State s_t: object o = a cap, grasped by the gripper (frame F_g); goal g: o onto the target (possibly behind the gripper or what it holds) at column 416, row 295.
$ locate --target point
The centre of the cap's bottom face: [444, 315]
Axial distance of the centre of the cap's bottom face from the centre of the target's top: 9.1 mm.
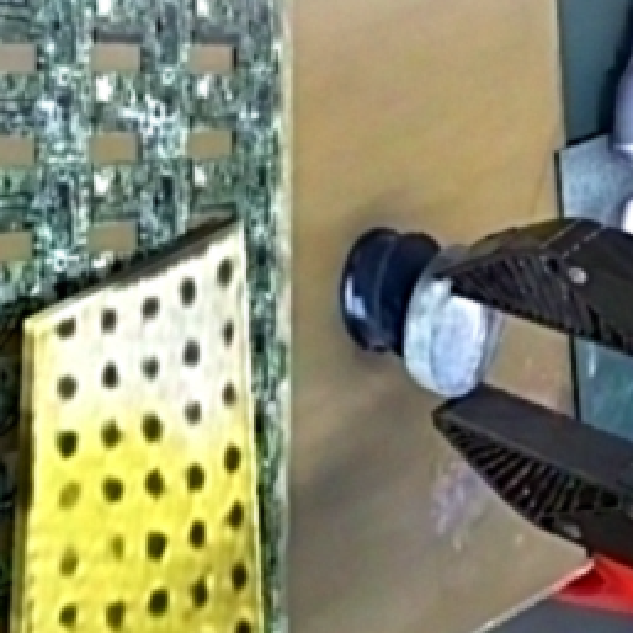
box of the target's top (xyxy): [379, 231, 451, 359]
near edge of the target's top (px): [379, 289]
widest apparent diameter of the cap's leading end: 147 px
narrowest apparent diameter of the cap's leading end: 70 px
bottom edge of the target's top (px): [409, 360]
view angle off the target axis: 58°
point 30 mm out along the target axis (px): [504, 311]
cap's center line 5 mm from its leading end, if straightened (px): [458, 318]
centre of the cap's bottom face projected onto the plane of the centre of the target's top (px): [418, 310]
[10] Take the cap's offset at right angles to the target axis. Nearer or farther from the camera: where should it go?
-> nearer
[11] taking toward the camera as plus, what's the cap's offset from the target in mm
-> -2 mm
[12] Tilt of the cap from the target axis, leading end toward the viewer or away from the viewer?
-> toward
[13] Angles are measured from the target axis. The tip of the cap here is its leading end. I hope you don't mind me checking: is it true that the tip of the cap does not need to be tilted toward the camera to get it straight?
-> Yes
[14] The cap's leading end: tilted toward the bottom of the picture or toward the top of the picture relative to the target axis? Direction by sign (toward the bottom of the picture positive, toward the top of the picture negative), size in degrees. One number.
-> -8
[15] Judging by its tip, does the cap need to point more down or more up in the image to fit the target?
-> down
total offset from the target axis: 5 mm
